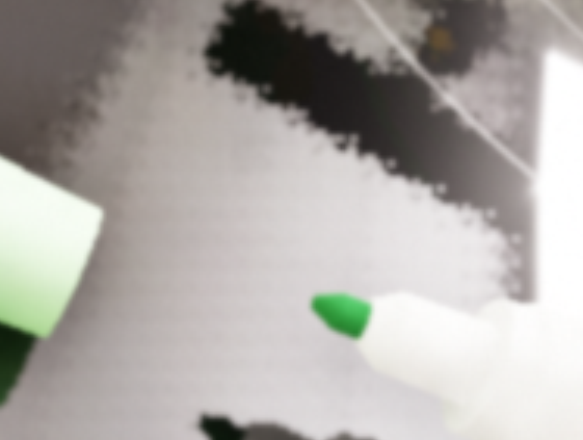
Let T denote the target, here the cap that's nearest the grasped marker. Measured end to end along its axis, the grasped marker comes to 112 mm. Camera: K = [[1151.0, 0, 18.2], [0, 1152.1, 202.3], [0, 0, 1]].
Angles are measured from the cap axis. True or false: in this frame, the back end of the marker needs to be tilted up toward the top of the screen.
False
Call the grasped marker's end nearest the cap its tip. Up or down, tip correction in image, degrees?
Up 3°
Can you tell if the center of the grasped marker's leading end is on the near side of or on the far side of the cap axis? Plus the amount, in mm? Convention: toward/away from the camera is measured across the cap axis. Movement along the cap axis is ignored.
Unclear from this view: probably between 10.0 mm to the near side and 5.0 mm to the far side. I'd look again from closer, or from another side.
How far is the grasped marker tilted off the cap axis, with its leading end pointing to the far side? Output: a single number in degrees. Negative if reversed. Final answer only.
4
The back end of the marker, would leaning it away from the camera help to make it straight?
Yes
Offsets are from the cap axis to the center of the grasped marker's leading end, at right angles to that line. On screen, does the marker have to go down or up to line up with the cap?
Down
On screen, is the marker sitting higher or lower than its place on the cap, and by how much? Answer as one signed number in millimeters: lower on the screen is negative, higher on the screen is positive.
+8.1 mm
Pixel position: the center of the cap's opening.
(73, 273)
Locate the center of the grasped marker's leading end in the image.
(312, 301)
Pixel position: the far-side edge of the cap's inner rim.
(68, 269)
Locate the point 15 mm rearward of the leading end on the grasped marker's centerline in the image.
(440, 350)
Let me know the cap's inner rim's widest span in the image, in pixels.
126
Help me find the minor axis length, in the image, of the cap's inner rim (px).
12
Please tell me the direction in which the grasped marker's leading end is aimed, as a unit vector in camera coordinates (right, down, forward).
[-0.93, -0.36, 0.05]
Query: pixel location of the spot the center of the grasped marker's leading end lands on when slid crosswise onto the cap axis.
(279, 365)
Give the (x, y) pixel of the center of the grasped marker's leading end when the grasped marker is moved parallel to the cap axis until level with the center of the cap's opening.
(104, 207)
